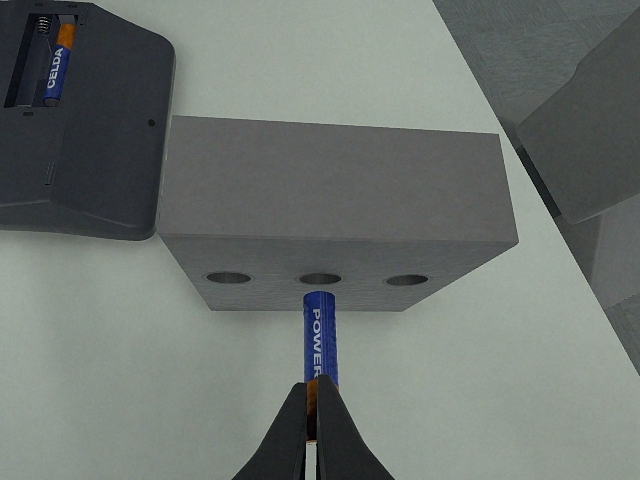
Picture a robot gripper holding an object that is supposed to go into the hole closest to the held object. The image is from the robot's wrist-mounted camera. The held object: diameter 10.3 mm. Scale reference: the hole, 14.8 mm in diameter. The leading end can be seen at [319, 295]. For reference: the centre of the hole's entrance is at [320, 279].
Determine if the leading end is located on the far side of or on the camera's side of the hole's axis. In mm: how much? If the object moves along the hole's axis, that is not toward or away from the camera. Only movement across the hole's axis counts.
7.7 mm to the camera's side
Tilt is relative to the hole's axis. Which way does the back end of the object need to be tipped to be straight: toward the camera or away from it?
The back end needs to be tipped away from the camera.
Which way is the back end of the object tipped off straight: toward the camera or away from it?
The back end is tipped toward the camera.
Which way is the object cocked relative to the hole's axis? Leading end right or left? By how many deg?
1° left
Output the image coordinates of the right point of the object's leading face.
[334, 295]
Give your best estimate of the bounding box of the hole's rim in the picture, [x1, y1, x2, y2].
[299, 273, 341, 284]
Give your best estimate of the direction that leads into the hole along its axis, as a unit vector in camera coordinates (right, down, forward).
[-0.02, -0.94, 0.34]
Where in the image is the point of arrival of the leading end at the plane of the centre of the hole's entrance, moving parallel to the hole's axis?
[318, 273]
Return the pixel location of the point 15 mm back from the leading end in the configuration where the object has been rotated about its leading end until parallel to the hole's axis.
[319, 342]
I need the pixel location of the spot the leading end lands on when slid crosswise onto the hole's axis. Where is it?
[320, 300]
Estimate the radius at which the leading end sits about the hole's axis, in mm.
7.7
